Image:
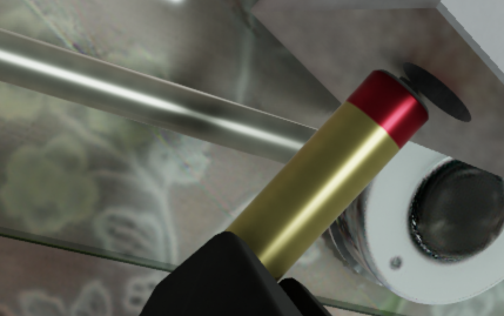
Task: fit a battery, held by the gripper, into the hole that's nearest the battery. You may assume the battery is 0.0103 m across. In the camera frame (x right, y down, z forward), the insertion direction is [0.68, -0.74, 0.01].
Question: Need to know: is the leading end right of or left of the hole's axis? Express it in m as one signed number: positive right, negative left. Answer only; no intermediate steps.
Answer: -0.003

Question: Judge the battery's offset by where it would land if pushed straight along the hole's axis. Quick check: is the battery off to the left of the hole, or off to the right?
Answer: It's off to the left.

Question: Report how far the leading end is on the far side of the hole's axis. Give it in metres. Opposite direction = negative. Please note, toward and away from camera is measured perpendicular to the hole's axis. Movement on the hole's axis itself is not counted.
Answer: 0.004

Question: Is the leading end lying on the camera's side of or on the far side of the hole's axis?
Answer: far side

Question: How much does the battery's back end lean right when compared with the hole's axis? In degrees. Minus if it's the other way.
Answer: 0
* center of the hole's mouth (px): (436, 92)
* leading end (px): (409, 85)
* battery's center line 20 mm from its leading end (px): (312, 190)
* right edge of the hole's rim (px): (469, 121)
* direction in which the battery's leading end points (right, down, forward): [0.68, -0.73, -0.01]

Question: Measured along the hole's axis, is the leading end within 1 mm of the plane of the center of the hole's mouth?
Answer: yes
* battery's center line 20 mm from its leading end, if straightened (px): (312, 190)
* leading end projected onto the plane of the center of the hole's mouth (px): (412, 82)
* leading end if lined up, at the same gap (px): (433, 95)
